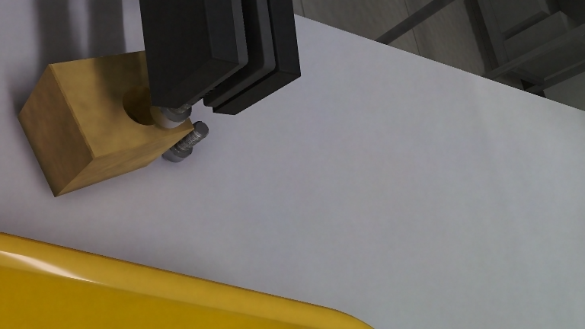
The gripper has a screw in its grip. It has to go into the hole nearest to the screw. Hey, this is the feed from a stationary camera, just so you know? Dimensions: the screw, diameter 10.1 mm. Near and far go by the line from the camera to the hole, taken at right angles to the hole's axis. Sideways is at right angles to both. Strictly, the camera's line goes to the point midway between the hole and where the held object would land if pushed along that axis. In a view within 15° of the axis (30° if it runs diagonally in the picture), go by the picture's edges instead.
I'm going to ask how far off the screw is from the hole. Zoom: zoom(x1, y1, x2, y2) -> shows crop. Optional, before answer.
zoom(70, 30, 210, 170)
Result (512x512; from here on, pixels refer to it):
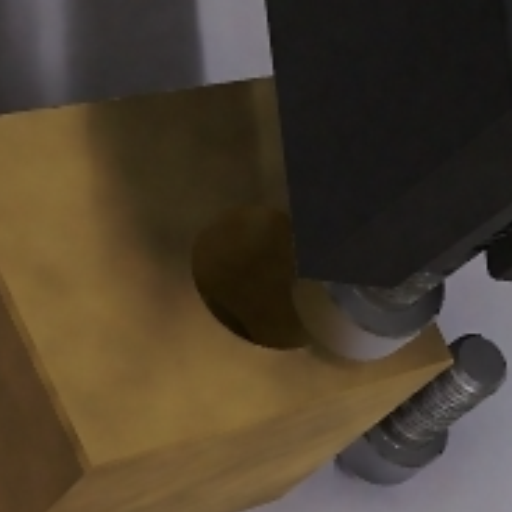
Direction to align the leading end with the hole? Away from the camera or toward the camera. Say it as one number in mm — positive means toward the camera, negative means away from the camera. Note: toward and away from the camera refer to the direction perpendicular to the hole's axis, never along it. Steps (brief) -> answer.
Leading end at x=349, y=300, hole at x=268, y=276
Gap along the axis ≈ 2.4 mm
Pushed straight in, it lands at x=335, y=313
Its miss has a component of 21.1 px away from the camera
Scale that way ≈ 10.65 px/mm
Offset = 21.1 / 10.65 = 2.0 mm
=> 2.0
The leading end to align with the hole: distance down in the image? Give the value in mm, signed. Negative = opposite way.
-5.4
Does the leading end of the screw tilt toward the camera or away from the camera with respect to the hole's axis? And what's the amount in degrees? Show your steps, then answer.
If it were straight, the screw would be seen about 37° from end-on
It's seen about 34° from end-on
Its rear end leans 37 - 34 = 3° toward the camera, so its leading end points away from the camera
=> 3 degrees away
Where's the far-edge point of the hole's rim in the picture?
x=314, y=234
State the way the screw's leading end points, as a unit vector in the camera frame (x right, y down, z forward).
[-0.63, 0.27, 0.73]
